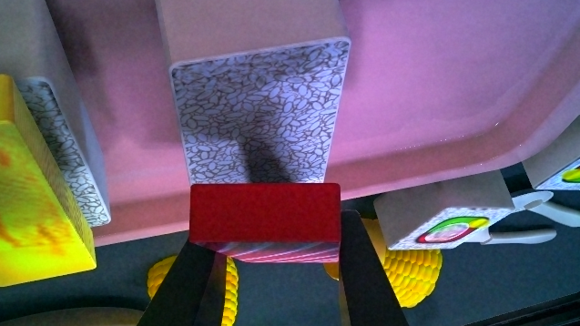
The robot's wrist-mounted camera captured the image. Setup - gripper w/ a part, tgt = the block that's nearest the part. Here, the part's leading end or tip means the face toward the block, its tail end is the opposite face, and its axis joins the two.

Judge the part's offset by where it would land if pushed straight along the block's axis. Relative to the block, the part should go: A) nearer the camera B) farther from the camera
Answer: B
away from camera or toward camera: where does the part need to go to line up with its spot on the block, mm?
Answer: away from camera, 5 mm
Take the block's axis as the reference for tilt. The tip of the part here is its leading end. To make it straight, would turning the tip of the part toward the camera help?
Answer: No
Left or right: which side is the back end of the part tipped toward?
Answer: Left
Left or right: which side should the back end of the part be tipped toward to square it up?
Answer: Right
